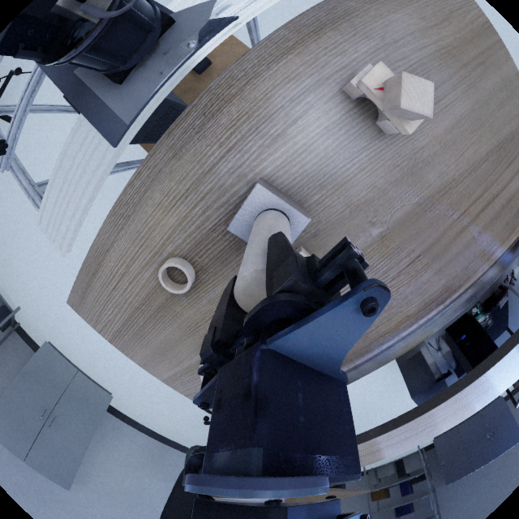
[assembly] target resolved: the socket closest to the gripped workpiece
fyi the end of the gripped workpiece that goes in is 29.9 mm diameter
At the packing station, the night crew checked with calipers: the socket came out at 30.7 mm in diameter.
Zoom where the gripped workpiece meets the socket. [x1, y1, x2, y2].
[190, 180, 340, 330]
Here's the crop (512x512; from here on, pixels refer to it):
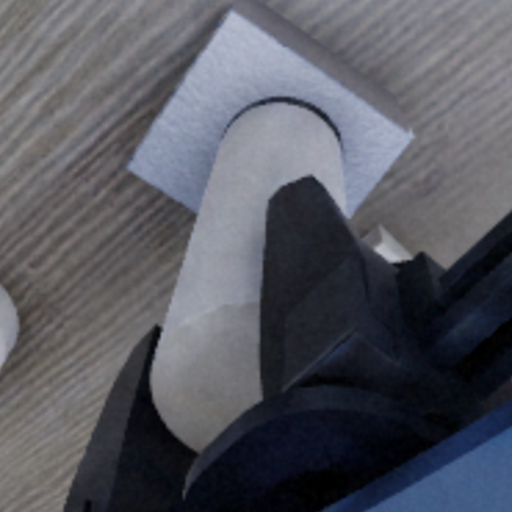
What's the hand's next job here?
Swing the gripped workpiece's tail end 3 degrees closer to the camera, pivoting on its leading end. Then slide it straight in.
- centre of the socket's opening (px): (281, 157)
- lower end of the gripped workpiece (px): (279, 162)
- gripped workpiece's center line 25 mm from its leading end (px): (274, 204)
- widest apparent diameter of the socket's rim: 126 px
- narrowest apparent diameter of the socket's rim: 119 px
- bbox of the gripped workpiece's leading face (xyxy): [218, 103, 341, 218]
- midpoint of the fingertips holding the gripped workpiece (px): (259, 304)
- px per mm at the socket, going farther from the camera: 3.9
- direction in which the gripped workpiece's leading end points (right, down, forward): [0.09, -0.48, 0.87]
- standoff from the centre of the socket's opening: 3.1 mm
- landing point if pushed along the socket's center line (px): (280, 158)
